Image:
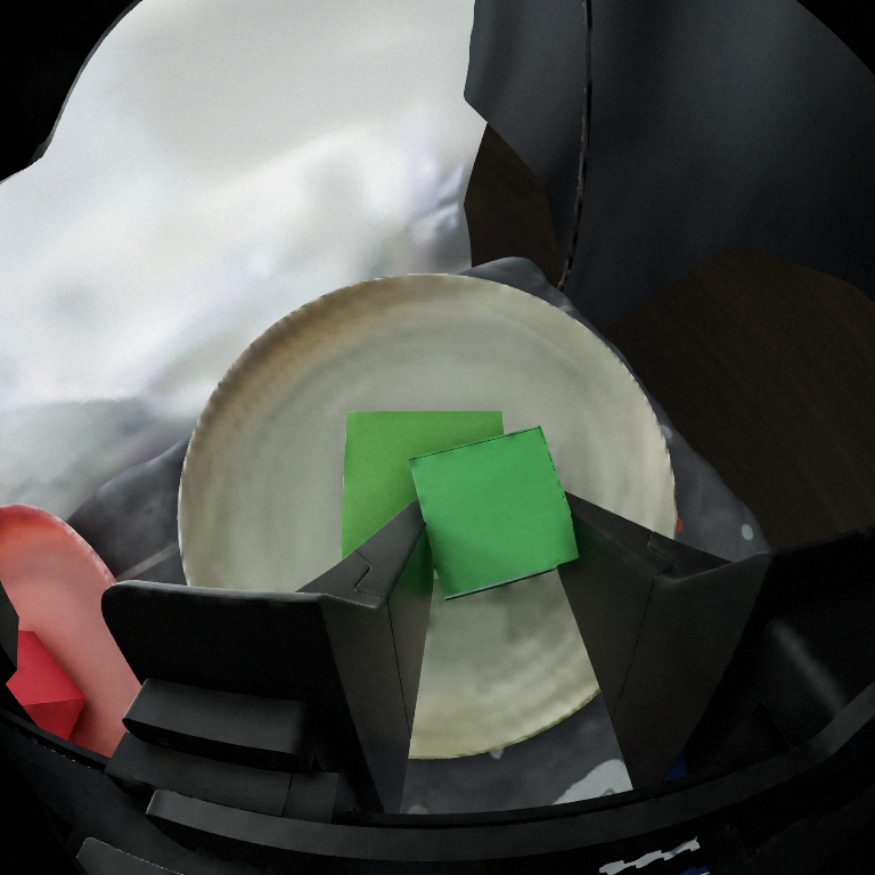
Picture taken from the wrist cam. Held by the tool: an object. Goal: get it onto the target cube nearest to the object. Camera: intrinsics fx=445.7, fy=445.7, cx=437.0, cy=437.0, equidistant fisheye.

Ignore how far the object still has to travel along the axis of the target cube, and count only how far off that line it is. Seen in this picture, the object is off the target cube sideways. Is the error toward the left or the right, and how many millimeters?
Toward the right, 17.0 mm
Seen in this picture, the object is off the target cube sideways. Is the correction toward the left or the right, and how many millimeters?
Toward the left, 17.0 mm
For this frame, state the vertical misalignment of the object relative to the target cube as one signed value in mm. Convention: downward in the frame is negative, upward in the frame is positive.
-15.0 mm
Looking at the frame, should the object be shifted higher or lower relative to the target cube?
Higher
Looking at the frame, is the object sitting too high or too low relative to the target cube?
Too low
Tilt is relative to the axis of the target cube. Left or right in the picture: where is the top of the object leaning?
Left
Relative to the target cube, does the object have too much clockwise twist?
No.
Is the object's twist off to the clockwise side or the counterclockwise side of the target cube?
counterclockwise
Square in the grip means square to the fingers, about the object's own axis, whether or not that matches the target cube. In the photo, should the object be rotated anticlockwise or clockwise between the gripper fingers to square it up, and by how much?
It should be rotated 12° clockwise between the fingers.
